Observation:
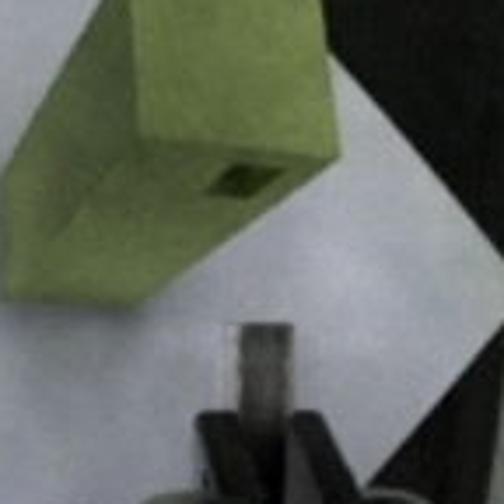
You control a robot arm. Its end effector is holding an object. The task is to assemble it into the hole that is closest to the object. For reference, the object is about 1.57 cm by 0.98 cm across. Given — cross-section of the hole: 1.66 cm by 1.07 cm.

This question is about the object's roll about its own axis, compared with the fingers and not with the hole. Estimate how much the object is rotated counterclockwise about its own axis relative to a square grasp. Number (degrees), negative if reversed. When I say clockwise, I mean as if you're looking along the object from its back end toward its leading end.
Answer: -8

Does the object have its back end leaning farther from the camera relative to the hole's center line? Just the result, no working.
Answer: Yes

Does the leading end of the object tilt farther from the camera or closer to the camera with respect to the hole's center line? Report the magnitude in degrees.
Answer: Closer, 10 degrees

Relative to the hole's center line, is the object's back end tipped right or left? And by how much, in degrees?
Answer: Left, 5 degrees

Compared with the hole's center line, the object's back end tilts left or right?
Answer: Left

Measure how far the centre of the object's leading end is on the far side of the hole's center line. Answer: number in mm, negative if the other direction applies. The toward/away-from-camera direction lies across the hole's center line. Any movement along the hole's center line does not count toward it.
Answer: 0.1

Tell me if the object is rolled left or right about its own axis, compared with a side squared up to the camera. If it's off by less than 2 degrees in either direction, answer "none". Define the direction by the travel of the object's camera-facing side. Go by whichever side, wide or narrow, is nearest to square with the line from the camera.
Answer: Right

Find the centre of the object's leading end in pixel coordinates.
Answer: [254, 322]

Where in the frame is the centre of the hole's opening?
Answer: [242, 182]

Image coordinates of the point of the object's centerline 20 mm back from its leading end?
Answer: [253, 435]

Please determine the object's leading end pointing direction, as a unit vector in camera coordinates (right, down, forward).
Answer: [0.01, -1.00, -0.02]

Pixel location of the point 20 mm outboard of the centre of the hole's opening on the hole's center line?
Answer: [251, 286]

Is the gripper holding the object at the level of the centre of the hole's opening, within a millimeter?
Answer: No

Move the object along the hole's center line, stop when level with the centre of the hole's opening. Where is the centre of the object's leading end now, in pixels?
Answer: [242, 182]

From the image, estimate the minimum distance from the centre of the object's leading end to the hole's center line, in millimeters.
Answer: 0.1 mm
